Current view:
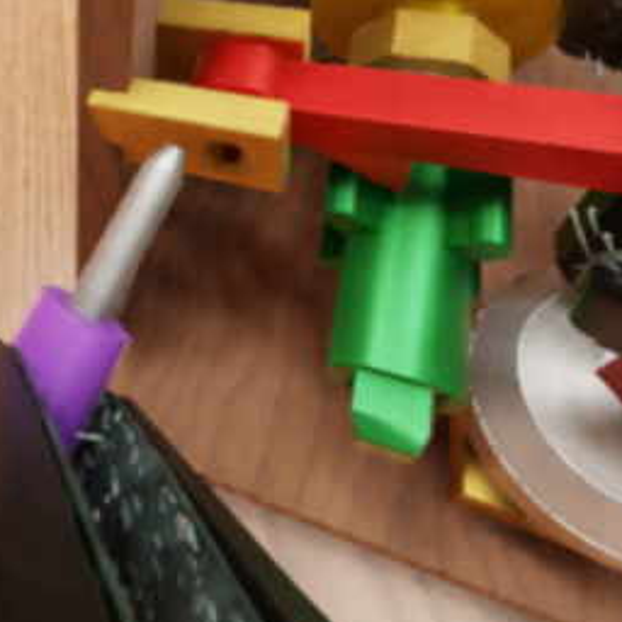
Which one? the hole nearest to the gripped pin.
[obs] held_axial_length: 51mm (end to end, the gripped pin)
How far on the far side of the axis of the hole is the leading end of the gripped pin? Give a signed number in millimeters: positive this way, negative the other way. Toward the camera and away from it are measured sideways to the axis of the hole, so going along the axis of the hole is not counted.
-3.9
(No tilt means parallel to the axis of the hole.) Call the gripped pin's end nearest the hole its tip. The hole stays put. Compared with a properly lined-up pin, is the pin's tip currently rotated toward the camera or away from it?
The tip is rotated 21° toward the camera.
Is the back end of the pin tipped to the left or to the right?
left
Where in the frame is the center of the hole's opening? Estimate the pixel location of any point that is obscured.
(225, 157)
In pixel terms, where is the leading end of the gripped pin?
(176, 147)
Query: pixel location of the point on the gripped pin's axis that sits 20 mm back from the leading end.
(105, 277)
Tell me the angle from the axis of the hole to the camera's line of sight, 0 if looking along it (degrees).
63
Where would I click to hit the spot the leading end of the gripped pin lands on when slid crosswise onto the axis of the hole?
(220, 173)
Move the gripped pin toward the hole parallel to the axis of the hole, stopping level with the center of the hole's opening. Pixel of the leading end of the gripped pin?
(182, 130)
